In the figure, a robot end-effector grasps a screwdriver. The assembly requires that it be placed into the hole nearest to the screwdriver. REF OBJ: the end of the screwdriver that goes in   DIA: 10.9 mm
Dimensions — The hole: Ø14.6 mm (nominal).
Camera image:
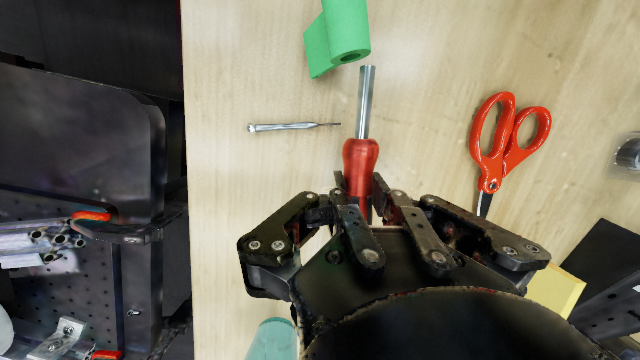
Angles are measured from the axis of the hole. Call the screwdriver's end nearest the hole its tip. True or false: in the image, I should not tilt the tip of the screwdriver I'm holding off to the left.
False

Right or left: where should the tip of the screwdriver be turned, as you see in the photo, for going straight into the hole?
left

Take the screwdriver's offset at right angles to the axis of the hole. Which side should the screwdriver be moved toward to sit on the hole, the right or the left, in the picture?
left

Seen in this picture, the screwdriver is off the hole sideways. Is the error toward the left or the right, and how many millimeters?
Toward the right, 11.0 mm

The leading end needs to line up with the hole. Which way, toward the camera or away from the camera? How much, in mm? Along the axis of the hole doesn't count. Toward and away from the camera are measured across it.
Unclear from this view: probably between 3.0 mm toward and 8.0 mm away. I'd look again from closer, or from another side.

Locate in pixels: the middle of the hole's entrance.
(350, 57)

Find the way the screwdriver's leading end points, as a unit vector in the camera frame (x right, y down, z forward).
[0.02, -0.95, -0.32]

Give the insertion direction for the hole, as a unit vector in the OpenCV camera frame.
[-0.18, -0.94, -0.27]

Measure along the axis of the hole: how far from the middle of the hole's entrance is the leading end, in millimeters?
8.6 mm

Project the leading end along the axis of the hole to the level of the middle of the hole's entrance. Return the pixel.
(366, 52)

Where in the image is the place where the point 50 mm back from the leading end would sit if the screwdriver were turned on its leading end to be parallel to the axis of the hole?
(375, 138)

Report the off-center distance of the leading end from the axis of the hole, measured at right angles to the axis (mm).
11.2 mm
